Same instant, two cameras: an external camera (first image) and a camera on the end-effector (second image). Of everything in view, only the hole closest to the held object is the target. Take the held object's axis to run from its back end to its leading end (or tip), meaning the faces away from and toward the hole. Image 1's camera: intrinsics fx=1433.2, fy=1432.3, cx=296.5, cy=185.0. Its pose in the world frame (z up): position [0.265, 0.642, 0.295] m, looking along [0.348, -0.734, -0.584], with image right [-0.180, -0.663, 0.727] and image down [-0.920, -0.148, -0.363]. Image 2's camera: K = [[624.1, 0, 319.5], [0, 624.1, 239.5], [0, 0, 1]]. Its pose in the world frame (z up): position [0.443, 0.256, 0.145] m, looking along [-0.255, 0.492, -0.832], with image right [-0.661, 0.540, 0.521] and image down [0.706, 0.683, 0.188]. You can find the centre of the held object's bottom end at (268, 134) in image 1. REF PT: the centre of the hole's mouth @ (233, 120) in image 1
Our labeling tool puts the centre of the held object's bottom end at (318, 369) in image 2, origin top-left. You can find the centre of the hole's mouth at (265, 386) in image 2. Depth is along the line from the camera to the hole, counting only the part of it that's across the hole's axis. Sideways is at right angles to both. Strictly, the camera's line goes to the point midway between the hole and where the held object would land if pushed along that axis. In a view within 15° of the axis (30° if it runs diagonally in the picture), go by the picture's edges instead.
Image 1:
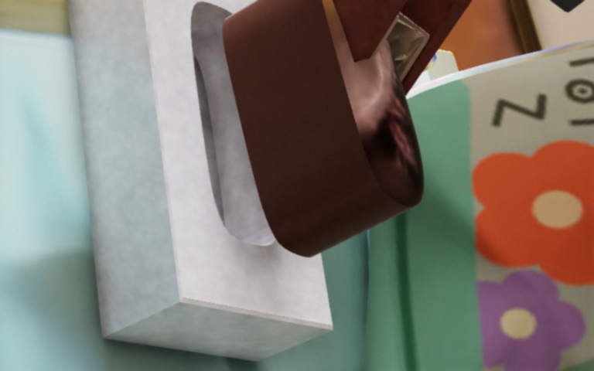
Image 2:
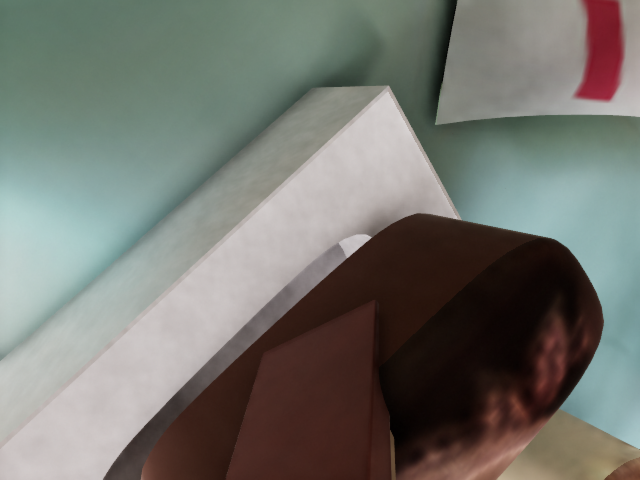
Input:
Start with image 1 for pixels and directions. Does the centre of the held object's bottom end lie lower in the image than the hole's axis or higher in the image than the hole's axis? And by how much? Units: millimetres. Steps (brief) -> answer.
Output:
Leading end at (268, 134), hole at (233, 120)
Gap along the axis ≈ 11.3 mm
Pushed straight in, it lands at (241, 149)
Its miss has a component of 28.7 px down in the image
Scale that way ≈ 3.3 px/mm
Offset = 28.7 / 3.3 = 8.7 mm
Final answer: lower, 8.7 mm
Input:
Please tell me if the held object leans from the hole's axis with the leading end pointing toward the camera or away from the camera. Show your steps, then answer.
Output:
If it were straight, the held object would be seen about 54° from end-on
It's seen about 64° from end-on
Its back end leans 64 - 54 = 10° away from the camera, so its leading end points toward the camera
Final answer: toward
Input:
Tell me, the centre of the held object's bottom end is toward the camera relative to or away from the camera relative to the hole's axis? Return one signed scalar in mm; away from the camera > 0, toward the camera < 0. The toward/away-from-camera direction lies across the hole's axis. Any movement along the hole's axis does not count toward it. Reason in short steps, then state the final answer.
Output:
Image 1: leading end at (268, 134), hole at (233, 120)
Image 2: leading end at (318, 369), hole at (265, 386)
Let g be the gap along the axis, d the offset away from image 1's camera, and s the offset downward in image 1
s ≈ 8.7 mm
In image 1 it looks 7.0 mm out along the axis: 0.8 g + 0.6 d - 0.01 s = 7.0
In image 2 it looks 6.0 mm out along the axis: 0.59 g - 0.73 d - 0.35 s = 6.0
Solving: g = 11.3 mm, d = -3.3 mm
Final answer: -3.3
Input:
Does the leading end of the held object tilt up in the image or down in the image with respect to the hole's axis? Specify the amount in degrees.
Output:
0°
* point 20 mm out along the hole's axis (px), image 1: (281, 94)
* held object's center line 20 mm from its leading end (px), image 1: (322, 105)
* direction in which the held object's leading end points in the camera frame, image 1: [-0.79, 0.42, 0.45]
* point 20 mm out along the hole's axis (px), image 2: (313, 427)
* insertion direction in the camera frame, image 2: [-0.52, -0.19, 0.83]
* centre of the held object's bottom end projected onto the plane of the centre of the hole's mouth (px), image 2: (291, 350)
